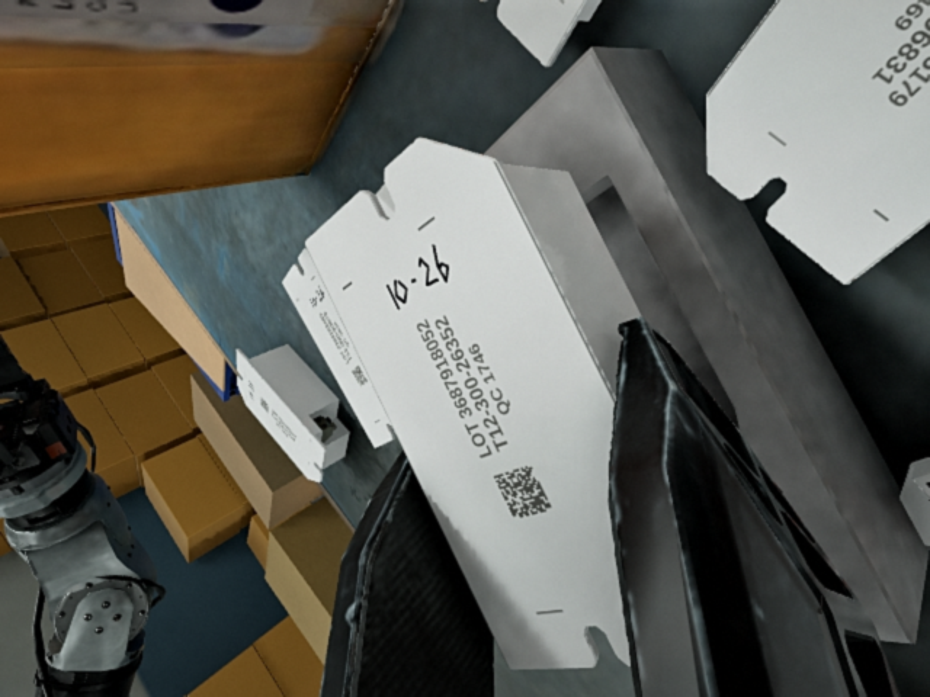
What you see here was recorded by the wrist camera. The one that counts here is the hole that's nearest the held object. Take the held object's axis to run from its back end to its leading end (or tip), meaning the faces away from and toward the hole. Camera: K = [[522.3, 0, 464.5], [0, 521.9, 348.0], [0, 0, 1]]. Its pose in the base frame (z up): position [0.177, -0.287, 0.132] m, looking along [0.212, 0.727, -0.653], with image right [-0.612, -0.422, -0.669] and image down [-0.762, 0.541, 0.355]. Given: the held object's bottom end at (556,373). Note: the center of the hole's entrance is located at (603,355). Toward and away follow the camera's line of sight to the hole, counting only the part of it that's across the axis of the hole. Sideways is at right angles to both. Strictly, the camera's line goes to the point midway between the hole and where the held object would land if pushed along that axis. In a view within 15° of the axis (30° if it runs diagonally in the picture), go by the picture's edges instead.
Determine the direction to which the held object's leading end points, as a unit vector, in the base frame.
[0.02, 0.24, -0.97]
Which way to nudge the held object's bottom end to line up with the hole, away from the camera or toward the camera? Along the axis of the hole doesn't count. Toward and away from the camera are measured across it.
Away
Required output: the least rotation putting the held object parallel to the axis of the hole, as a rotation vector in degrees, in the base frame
[-14, 1, 0]
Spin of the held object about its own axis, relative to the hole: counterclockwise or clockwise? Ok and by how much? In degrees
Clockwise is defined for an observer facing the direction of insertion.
0 degrees
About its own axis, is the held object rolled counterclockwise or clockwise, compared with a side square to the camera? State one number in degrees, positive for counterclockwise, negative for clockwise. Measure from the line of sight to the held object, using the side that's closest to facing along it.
-10
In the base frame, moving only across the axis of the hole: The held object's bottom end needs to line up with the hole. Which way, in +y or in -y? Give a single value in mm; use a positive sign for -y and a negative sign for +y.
-7
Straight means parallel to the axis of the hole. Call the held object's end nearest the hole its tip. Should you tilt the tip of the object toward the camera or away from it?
toward
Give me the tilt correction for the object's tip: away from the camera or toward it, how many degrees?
Toward the camera, 14°
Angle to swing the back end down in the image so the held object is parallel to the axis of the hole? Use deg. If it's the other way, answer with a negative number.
0
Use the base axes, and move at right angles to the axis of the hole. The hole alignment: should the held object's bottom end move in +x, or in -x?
-x
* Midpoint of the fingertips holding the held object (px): (519,375)
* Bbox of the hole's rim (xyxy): [478, 174, 768, 493]
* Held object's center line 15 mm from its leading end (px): (521,397)
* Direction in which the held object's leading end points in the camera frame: [0.54, -0.23, 0.81]
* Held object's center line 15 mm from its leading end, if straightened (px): (508,406)
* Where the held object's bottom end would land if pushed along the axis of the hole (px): (616,331)
